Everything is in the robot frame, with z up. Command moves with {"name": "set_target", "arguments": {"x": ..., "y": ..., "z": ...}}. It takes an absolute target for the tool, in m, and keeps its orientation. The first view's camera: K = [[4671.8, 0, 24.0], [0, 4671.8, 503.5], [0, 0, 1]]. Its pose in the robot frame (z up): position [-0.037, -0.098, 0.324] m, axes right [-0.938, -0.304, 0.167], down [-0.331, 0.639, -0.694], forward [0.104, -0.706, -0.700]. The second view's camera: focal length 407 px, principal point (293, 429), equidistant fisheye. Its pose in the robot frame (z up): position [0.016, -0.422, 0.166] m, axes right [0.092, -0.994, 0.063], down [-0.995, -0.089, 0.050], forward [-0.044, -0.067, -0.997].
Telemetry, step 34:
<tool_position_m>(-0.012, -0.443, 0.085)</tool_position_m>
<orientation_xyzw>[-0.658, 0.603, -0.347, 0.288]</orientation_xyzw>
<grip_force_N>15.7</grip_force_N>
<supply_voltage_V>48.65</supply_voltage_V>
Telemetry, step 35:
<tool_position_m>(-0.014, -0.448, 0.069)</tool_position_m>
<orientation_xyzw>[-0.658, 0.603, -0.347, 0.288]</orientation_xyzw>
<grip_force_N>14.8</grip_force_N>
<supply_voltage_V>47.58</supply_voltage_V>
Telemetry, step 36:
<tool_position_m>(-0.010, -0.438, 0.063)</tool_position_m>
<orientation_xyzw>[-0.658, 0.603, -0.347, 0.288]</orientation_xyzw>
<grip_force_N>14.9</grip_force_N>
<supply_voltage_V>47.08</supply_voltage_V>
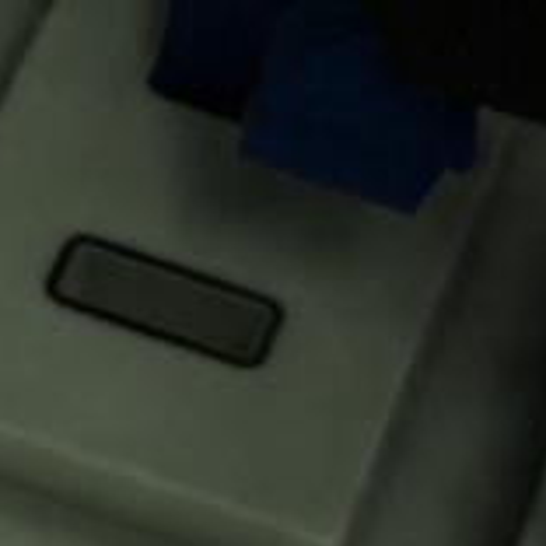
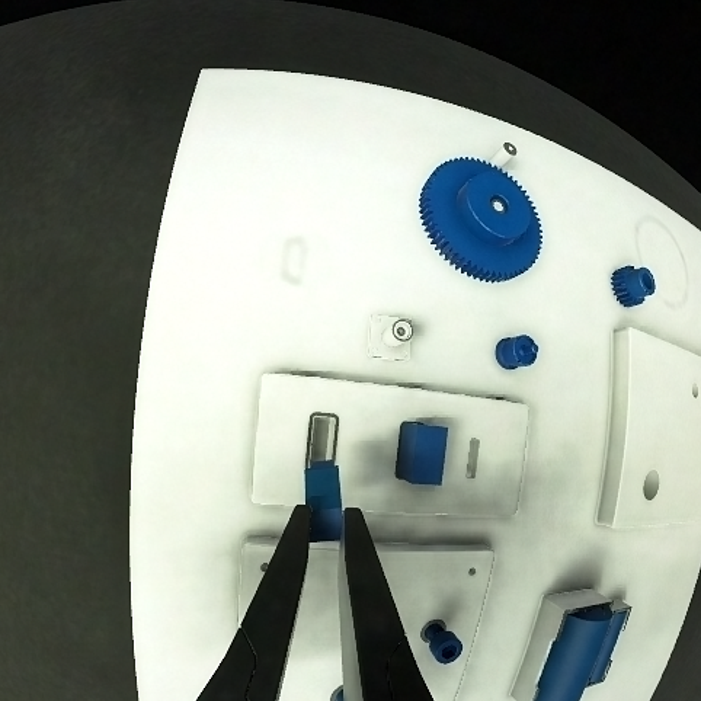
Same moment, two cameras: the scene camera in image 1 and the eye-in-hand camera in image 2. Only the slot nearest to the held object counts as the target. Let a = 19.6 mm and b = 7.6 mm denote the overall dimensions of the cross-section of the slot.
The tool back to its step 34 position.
{"name": "set_target", "arguments": {"x": -0.012, "y": -0.443, "z": 0.085}}
